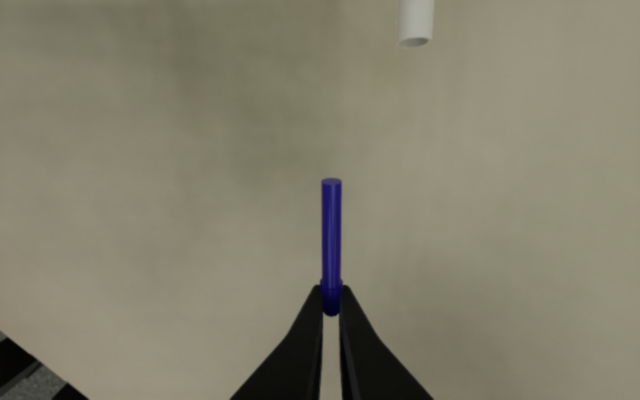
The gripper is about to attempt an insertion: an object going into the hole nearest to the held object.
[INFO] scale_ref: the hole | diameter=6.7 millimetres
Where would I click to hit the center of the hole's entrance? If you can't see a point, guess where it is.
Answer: (413,42)
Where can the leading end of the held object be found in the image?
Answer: (331,181)
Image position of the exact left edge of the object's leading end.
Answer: (321,180)
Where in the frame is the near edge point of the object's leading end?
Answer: (330,184)
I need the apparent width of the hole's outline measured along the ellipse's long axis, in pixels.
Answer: 30 px
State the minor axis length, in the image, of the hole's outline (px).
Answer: 9 px
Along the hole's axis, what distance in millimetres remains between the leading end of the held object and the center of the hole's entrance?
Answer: 34.1 mm
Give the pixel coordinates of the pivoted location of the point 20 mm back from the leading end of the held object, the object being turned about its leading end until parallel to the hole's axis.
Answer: (332,246)
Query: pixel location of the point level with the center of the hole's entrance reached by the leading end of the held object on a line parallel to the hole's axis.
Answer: (330,54)
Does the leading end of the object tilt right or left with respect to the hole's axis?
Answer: Right
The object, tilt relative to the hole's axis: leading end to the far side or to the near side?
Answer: Near side
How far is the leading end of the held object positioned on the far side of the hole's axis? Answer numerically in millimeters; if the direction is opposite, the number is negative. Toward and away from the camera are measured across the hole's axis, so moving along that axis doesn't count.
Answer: 4.5
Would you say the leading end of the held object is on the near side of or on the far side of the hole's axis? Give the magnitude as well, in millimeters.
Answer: Far side, 4.5 mm
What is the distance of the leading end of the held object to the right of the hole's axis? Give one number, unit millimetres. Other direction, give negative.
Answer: -20.6
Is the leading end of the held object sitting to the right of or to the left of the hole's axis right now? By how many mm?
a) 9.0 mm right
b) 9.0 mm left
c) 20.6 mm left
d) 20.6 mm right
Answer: c
